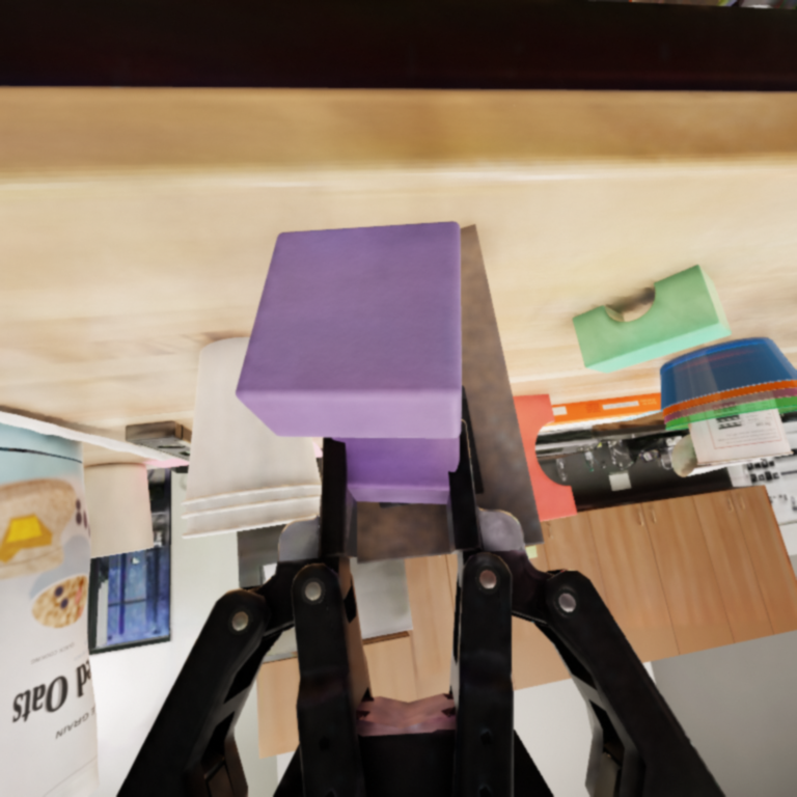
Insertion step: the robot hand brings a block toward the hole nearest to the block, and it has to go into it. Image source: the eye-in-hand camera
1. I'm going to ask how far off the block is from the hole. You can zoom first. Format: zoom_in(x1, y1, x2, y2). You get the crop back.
zoom_in(100, 190, 550, 640)
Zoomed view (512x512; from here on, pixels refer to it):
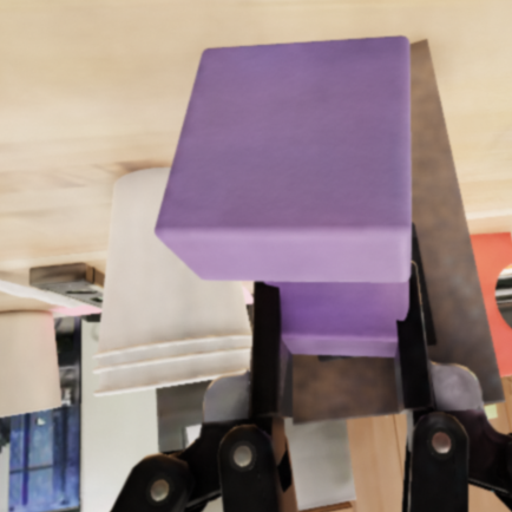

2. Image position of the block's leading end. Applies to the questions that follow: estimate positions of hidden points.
[345, 291]

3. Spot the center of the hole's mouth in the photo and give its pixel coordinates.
[366, 291]

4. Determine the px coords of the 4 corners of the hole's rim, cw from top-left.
[303, 244], [414, 220], [437, 345], [318, 362]

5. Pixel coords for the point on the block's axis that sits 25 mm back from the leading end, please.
[334, 256]

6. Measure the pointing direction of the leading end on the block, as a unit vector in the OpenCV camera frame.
[0.13, 0.45, 0.88]

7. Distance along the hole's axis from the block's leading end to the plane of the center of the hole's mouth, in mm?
Unclear from nearly end-on: about 7 to 23 mm. A look from the side would settle it.

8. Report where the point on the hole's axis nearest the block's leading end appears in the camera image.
[354, 287]

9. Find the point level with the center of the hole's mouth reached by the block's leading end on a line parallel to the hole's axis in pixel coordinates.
[358, 295]

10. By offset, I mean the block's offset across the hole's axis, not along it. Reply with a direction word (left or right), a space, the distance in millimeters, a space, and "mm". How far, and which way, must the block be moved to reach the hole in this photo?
right 2.8 mm

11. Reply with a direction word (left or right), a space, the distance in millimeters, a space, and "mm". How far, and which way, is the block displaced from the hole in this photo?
left 2.8 mm

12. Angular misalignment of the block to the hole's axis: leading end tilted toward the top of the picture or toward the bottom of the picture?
down

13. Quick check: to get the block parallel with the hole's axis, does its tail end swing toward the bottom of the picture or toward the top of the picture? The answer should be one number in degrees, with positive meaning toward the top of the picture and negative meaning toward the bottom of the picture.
-15

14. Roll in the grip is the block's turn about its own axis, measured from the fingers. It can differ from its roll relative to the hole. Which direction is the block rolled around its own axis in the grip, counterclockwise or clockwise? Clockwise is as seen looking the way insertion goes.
clockwise

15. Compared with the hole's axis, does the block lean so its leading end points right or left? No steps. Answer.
left

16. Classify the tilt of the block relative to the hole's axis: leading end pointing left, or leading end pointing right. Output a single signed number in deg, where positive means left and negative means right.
8

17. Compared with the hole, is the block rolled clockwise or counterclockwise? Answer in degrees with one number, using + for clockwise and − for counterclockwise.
9

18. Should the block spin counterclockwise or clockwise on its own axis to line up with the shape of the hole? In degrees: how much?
9° counterclockwise

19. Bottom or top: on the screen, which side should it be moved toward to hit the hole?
top

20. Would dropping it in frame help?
No
